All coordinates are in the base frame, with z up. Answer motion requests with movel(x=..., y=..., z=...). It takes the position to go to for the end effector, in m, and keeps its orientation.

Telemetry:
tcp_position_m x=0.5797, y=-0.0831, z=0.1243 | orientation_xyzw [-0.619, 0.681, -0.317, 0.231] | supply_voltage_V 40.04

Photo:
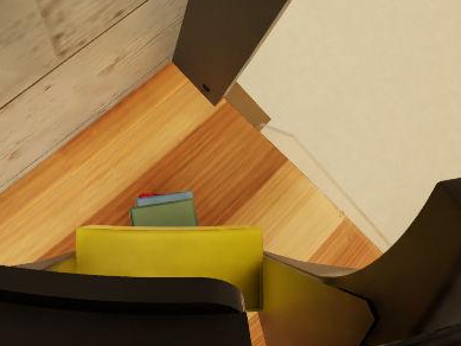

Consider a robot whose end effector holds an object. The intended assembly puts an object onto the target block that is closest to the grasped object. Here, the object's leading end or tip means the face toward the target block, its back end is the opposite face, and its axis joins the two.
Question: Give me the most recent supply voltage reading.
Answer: 40.04 V
